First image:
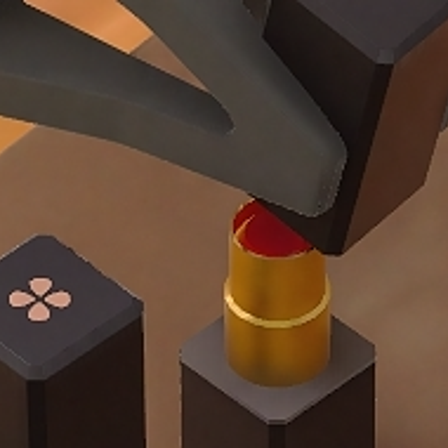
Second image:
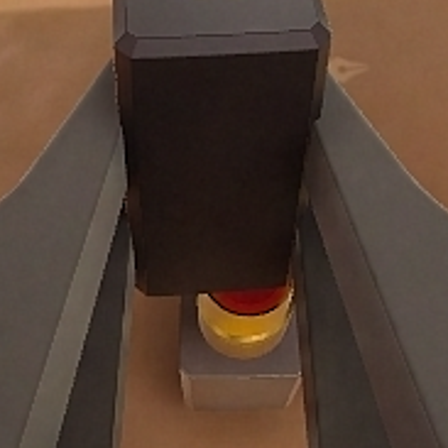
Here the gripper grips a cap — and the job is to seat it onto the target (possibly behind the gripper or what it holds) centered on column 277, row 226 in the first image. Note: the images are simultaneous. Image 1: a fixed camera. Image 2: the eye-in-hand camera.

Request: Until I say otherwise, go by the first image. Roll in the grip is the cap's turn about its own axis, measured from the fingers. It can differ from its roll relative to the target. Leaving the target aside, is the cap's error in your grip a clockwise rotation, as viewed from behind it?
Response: No

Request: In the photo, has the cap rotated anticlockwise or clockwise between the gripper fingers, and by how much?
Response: It has rotated 5° anticlockwise between the fingers.

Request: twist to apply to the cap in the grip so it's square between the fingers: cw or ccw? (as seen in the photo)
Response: cw

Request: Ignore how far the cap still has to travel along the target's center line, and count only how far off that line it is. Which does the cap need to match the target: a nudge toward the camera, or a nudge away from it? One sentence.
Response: It needs a nudge toward the camera.

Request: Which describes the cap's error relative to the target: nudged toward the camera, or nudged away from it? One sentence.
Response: It's nudged away from the camera.

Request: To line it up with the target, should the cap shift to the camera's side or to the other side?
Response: the camera's side

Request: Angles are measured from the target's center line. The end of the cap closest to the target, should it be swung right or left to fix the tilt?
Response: It should be swung right.

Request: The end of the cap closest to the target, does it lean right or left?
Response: It leans left.

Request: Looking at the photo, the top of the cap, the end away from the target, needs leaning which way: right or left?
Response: left

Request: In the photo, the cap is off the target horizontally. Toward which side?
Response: The right side

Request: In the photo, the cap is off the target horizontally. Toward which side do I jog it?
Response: The left side

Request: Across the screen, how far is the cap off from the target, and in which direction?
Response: 6.4 mm to the right

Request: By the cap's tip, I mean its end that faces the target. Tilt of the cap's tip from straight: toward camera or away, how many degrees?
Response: Away, 10°
